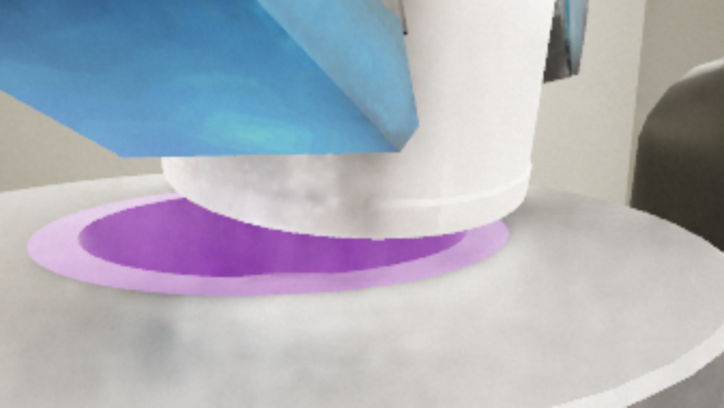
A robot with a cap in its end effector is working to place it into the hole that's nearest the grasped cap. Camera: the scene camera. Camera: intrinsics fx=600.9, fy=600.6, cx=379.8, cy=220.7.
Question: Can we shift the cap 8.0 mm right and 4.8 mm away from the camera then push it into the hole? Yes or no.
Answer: No. That move goes the wrong way. Swing the cap's upper end 3° left and 11° away from the camera, pivoting on its bottom. Move the cap 8.0 mm left and 4.8 mm away from the camera. Then guide it straight in.
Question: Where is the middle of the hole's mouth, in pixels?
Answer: [282, 220]
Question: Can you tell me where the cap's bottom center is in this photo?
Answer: [348, 165]
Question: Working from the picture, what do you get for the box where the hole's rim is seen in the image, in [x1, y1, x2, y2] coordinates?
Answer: [79, 190, 467, 277]
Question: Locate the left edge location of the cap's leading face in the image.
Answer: [166, 157]
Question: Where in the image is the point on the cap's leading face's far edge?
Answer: [341, 121]
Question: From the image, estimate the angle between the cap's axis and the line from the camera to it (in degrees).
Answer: 72°
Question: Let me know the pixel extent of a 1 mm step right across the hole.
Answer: 8.1
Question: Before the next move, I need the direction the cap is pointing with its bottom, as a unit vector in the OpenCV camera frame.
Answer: [-0.08, 0.92, 0.39]
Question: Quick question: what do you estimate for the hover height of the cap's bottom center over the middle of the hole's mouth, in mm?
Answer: 7.6 mm
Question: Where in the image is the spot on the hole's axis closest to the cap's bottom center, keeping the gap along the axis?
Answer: [280, 160]
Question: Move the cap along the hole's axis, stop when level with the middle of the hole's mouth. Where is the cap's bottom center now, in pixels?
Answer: [348, 228]
